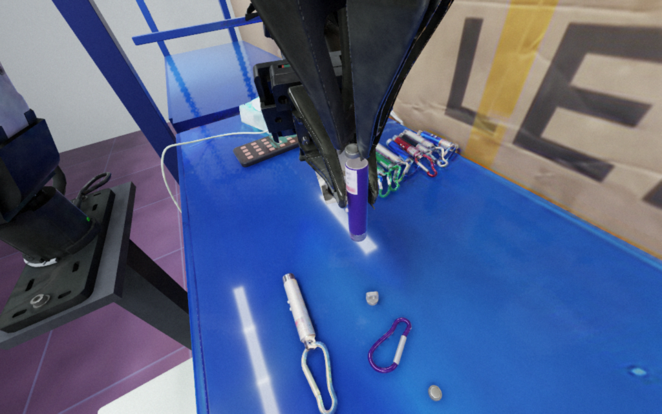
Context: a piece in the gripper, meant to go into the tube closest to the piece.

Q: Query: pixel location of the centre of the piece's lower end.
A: [353, 153]
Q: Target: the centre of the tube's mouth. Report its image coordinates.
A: [356, 163]
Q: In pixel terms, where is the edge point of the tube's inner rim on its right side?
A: [366, 162]
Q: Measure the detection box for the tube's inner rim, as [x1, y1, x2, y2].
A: [346, 157, 366, 168]
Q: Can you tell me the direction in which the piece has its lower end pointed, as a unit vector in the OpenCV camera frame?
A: [0.09, 0.54, 0.84]
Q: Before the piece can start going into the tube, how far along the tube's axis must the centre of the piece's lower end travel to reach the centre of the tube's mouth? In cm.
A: 0.65 cm
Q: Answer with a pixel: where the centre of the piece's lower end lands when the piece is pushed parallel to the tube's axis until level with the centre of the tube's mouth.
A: [353, 163]
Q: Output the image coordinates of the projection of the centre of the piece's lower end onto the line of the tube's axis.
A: [356, 152]
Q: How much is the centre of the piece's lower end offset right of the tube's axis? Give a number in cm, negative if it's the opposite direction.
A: -0.18
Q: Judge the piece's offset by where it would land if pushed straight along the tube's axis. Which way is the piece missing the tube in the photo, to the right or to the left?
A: It's missing it to the left.
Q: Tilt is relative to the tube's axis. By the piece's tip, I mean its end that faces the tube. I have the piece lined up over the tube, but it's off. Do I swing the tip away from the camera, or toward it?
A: Toward the camera.
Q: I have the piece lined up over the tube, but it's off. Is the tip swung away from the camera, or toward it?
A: Away from the camera.
